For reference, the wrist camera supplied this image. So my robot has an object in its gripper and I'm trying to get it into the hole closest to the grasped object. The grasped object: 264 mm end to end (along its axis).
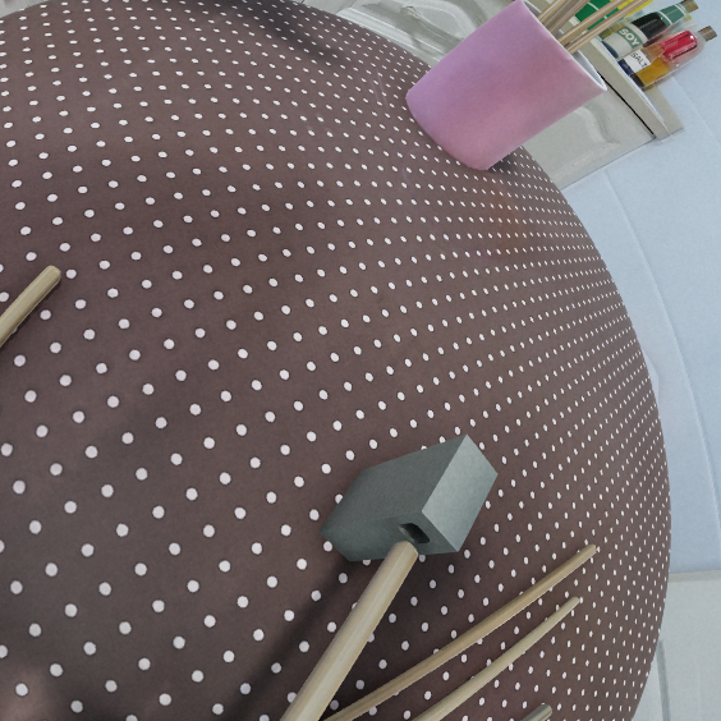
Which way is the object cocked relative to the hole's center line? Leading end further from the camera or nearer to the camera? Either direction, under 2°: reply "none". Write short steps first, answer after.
If it were straight, the object would be seen about 63° from end-on
It's seen about 56° from end-on
Its rear end leans 63 - 56 = 7° nearer to the camera, so its leading end points further from the camera
Final answer: further

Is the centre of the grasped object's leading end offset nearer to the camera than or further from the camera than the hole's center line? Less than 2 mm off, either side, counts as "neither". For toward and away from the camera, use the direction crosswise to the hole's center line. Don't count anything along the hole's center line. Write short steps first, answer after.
Leading end at (408, 546), hole at (413, 533)
Gap along the axis ≈ 2.8 mm
Pushed straight in, it lands at (412, 539)
Its miss has a component of 5.4 px further from the camera
Scale that way ≈ 1.71 px/mm
Offset = 5.4 / 1.71 = 3.2 mm
Final answer: further
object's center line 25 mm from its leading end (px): (365, 616)
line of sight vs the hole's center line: 61°
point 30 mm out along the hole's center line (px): (359, 623)
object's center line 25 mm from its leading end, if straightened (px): (363, 620)
